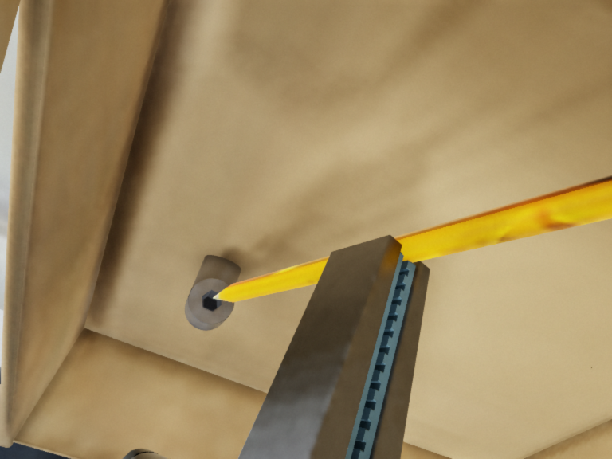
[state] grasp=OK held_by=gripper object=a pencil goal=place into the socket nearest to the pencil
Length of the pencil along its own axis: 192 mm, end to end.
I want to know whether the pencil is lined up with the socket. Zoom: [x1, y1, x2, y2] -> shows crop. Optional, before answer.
[150, 240, 250, 340]
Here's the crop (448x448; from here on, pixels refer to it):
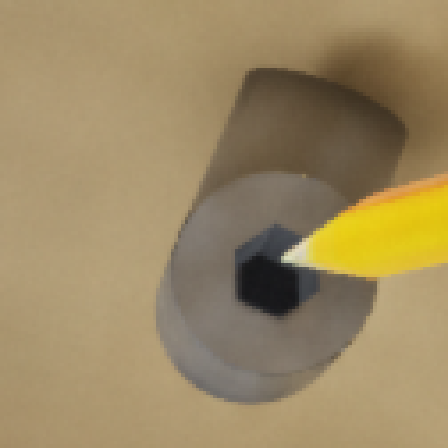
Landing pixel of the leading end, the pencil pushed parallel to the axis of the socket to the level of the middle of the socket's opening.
[275, 271]
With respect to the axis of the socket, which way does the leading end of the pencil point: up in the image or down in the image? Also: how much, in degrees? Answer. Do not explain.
4° up
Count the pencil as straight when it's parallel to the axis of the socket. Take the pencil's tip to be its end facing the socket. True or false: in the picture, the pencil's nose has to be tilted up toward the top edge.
False
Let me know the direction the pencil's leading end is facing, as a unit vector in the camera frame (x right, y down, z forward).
[-0.60, 0.23, 0.76]
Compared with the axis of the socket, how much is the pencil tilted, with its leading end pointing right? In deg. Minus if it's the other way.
-19
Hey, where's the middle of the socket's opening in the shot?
[277, 270]
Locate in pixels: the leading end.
[283, 259]
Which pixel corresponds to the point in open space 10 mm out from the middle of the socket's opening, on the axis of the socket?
[290, 250]
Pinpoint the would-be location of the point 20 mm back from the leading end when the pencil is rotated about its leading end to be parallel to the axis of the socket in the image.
[311, 213]
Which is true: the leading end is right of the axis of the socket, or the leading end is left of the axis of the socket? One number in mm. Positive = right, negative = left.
-0.1
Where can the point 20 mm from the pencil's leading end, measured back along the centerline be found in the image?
[375, 235]
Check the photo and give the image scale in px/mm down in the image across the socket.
9.3
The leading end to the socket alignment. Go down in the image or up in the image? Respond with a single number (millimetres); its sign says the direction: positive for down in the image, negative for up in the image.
-0.1
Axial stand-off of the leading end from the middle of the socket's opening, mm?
Can't tell exactly from nearly end-on: roughly 0 to 22 mm. A side view would help.
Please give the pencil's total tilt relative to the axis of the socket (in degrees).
19
